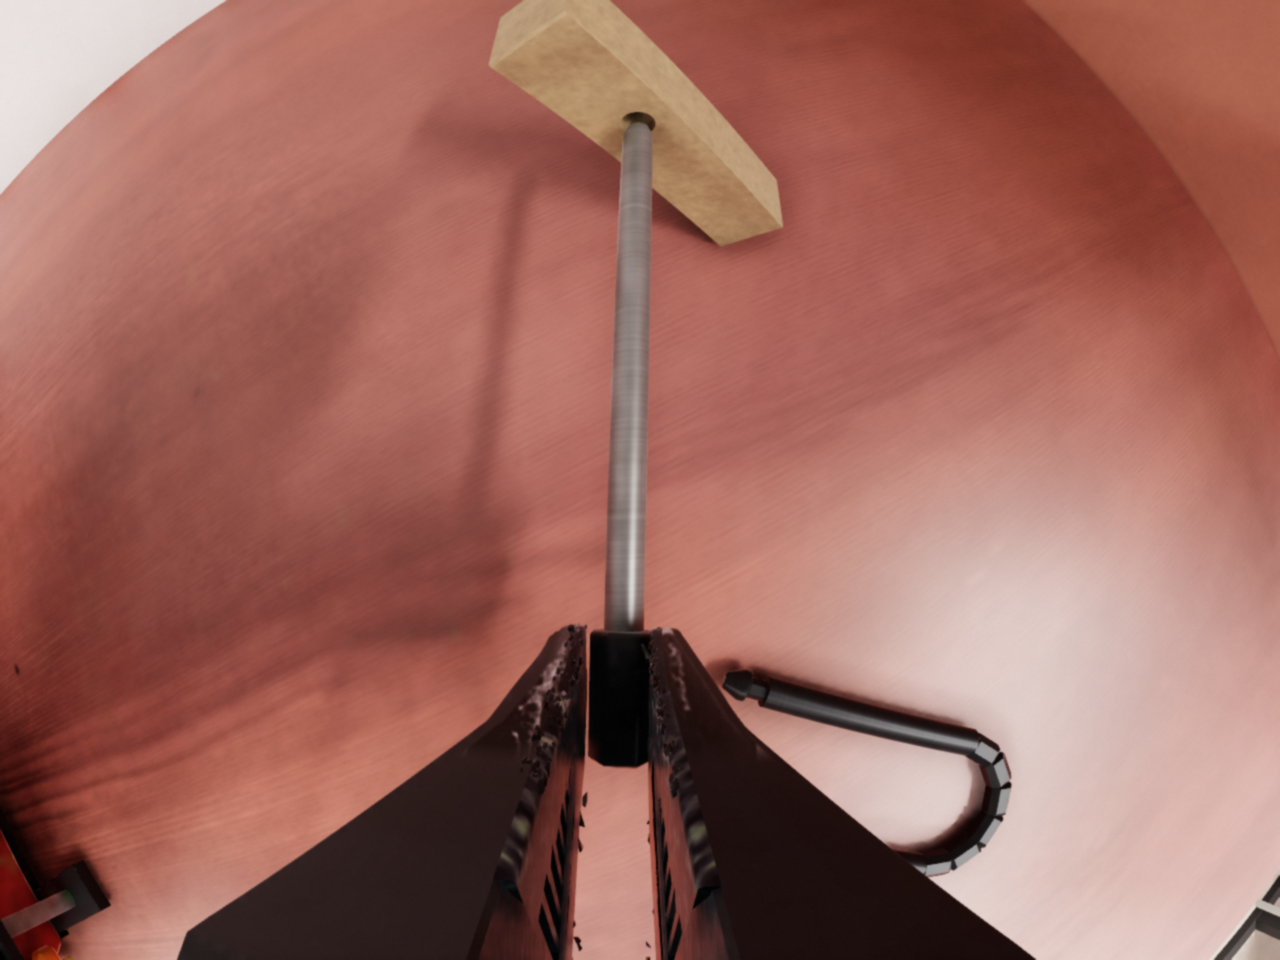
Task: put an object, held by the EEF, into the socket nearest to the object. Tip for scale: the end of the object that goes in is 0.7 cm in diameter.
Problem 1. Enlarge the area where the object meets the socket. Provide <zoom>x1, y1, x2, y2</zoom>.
<zoom>570, 90, 710, 230</zoom>
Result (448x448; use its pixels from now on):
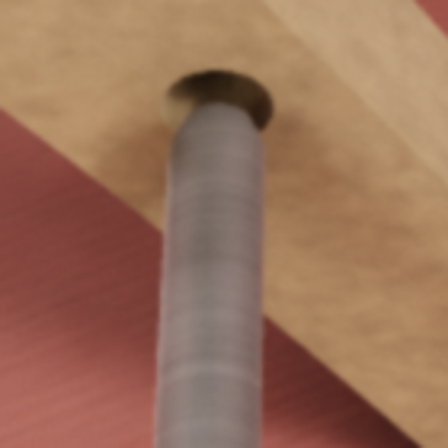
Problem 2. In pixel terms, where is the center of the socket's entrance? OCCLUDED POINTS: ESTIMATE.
[217, 108]
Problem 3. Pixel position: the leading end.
[218, 124]
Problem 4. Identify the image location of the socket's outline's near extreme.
[217, 70]
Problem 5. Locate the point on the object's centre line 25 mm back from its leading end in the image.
[209, 383]
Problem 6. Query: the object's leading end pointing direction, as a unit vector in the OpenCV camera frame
[0.02, -0.98, 0.18]
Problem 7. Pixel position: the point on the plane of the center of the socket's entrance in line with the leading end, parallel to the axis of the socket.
[218, 93]
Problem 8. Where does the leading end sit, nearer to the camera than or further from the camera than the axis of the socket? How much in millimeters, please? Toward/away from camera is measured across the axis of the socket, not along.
nearer, 2 mm
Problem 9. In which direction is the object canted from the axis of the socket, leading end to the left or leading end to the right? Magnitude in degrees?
right, 1°
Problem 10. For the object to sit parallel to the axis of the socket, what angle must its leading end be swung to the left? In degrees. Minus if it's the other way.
1
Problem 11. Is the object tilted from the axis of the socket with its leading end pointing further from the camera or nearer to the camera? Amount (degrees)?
further, 1°
